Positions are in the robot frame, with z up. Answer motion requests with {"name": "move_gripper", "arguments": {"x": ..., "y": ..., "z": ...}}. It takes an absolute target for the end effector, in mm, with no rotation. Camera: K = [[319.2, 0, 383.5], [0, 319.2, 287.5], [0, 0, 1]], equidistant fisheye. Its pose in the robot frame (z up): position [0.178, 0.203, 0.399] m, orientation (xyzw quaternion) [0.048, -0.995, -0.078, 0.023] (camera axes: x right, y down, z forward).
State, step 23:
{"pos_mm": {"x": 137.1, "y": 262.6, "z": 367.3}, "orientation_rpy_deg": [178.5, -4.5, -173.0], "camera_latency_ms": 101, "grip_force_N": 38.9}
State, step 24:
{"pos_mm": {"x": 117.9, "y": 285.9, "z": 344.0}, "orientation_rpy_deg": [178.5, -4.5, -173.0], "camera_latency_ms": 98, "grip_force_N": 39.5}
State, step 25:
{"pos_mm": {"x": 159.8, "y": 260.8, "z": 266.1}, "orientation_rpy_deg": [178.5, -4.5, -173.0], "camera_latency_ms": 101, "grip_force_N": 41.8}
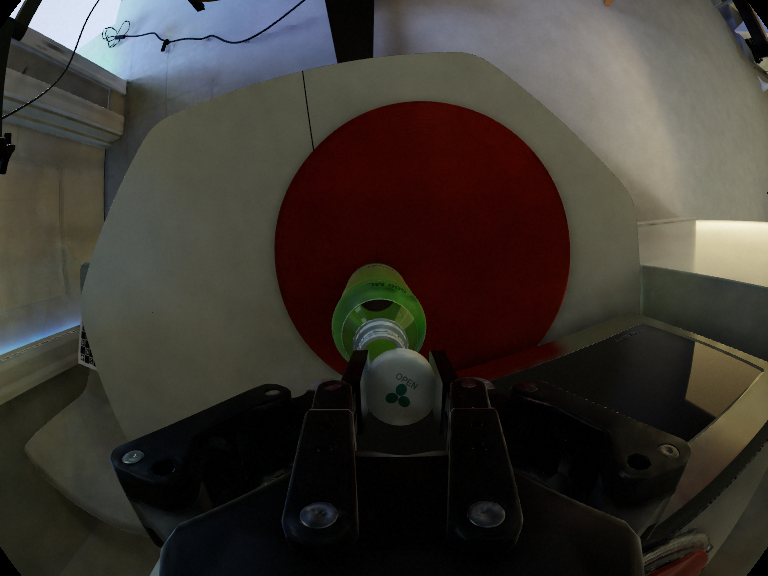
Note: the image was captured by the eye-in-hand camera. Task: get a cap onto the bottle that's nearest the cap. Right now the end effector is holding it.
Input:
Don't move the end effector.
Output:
{"name": "move_gripper", "arguments": {"x": 159.8, "y": 260.8, "z": 266.1}}
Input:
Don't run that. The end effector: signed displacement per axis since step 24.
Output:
{"x": 41.9, "y": -25.1, "z": -77.9}
